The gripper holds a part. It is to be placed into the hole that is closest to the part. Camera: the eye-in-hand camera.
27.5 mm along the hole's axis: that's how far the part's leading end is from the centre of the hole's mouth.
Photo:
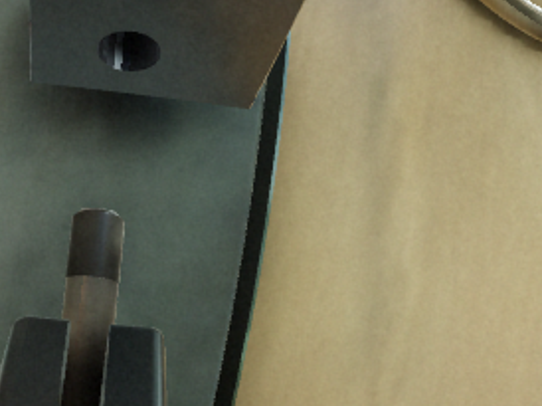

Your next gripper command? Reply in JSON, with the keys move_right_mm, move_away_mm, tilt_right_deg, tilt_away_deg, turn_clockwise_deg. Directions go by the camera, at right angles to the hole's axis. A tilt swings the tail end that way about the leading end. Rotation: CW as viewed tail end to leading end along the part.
{"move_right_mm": 2.6, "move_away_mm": -4.2, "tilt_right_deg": 0, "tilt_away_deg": -7, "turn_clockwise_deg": 0}
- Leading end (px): (98, 213)
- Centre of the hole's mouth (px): (128, 51)
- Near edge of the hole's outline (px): (130, 31)
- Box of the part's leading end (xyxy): [72, 205, 125, 221]
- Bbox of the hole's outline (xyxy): [96, 30, 161, 71]
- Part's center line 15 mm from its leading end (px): (88, 313)
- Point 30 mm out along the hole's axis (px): (116, 219)
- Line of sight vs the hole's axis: 51.4°
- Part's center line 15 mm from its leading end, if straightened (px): (88, 310)
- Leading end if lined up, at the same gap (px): (117, 203)
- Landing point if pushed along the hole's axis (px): (112, 65)
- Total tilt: 6.8°
